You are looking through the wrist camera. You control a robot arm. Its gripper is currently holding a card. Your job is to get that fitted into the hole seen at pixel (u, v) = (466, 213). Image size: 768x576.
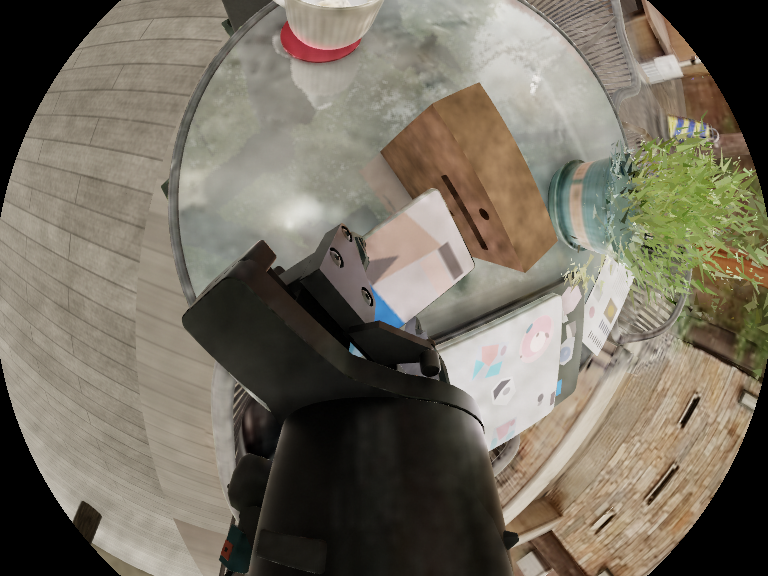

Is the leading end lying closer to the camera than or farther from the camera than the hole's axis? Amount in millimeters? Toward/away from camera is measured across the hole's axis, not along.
22 mm closer

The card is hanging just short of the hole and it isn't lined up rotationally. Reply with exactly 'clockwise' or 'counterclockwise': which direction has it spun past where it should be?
clockwise

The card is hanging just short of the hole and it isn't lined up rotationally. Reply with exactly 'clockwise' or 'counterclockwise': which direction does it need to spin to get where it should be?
counterclockwise

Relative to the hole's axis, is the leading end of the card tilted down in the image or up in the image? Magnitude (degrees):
0°

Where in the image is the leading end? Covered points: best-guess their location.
[456, 228]

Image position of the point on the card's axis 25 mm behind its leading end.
[427, 250]

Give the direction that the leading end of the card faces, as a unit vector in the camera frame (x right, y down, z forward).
[0.79, -0.61, 0.05]

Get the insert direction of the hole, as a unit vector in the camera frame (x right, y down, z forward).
[0.79, -0.61, 0.04]

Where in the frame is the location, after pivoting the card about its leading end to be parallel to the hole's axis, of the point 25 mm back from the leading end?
[427, 251]

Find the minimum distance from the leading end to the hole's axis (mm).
22
